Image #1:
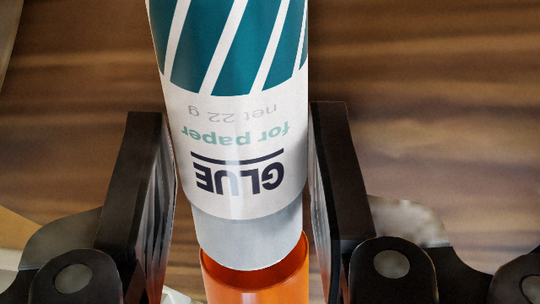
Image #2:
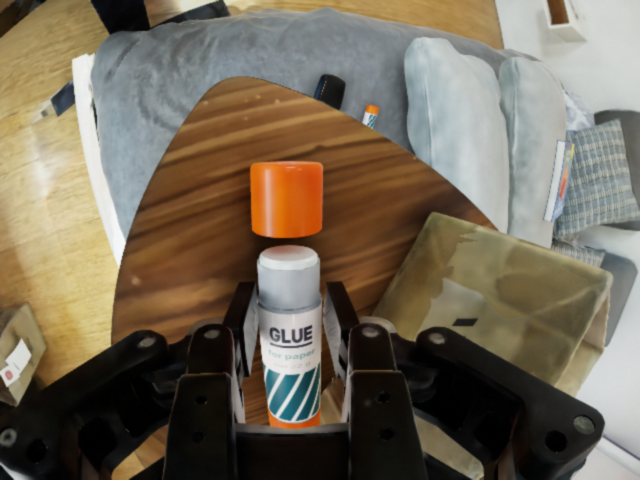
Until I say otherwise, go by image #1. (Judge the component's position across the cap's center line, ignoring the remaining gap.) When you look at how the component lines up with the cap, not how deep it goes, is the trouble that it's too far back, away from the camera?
No

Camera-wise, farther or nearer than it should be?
Nearer

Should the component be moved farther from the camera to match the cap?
Yes

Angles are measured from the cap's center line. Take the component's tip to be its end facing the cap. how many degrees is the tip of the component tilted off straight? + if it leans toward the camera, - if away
-3°

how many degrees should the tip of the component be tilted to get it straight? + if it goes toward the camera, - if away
+3°
